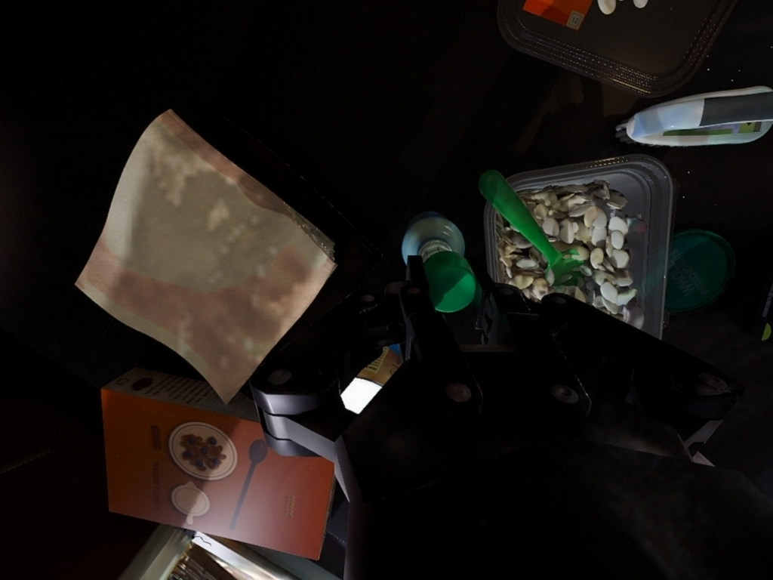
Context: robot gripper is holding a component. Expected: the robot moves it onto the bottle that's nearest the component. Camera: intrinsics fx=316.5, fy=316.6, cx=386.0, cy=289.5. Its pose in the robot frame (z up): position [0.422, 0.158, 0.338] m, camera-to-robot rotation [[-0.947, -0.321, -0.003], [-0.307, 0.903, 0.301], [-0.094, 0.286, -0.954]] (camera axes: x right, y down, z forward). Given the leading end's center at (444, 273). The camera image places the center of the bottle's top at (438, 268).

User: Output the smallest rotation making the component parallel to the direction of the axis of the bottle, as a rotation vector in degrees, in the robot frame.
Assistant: [9, 8, 0]
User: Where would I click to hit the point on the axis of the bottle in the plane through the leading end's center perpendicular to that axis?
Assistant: (440, 275)
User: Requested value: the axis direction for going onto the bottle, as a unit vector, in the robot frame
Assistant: [0.00, 0.00, -1.00]
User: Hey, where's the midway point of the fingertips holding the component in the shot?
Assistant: (440, 272)
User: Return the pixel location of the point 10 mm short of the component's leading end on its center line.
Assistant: (447, 282)
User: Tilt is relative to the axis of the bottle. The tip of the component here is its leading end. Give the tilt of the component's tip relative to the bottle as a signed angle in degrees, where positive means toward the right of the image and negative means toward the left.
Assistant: -5°
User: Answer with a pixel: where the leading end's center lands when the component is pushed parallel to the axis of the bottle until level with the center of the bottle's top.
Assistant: (442, 266)
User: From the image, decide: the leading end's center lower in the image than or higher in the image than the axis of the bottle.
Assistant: Higher
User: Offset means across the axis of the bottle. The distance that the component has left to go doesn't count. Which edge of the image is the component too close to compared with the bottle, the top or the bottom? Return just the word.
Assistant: top
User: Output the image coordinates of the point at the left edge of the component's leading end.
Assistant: (419, 273)
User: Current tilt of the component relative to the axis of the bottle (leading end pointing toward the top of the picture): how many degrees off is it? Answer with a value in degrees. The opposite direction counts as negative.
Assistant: 11
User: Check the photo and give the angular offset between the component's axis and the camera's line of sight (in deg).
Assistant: 27°
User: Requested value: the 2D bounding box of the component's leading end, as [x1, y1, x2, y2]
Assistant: [420, 250, 468, 294]
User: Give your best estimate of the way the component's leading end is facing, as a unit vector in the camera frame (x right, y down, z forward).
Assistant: [0.00, -0.47, 0.88]
